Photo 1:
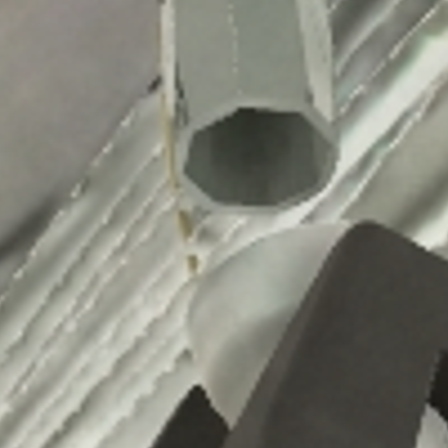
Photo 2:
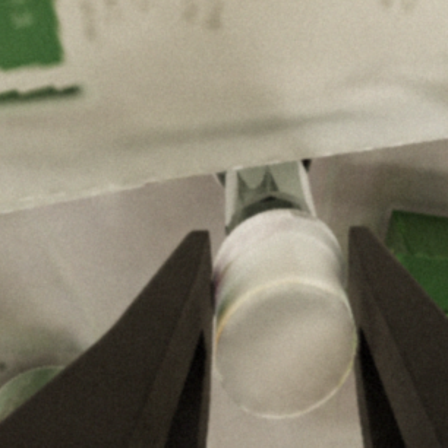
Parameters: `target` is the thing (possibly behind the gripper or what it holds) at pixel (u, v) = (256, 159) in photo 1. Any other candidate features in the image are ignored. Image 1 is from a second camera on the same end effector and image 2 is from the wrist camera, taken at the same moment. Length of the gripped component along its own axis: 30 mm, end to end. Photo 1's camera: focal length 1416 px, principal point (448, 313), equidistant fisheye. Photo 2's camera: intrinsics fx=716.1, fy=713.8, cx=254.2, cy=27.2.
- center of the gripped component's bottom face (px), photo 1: (288, 289)
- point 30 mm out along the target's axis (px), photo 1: (287, 425)
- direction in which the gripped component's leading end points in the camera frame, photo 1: [-0.37, -0.83, 0.41]
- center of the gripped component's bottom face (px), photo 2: (276, 269)
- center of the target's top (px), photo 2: (272, 231)
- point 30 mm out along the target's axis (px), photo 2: (282, 342)
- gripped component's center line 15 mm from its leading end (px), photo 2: (280, 305)
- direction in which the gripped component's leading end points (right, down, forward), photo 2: [-0.01, -0.01, 1.00]
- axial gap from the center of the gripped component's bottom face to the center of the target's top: 15.0 mm
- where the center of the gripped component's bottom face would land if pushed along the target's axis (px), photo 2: (272, 221)
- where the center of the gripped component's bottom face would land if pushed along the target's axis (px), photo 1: (273, 167)

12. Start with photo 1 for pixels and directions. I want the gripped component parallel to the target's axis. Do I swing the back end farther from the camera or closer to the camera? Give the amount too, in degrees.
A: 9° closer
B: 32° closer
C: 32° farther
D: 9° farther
A

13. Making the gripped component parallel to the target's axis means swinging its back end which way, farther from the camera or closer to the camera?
closer

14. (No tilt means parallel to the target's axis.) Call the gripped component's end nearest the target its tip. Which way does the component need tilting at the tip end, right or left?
Right

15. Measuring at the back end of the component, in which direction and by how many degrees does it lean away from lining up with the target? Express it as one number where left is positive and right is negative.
-12°

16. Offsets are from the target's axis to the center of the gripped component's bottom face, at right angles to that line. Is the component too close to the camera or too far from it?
Too far

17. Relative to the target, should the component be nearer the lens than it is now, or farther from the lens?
Nearer
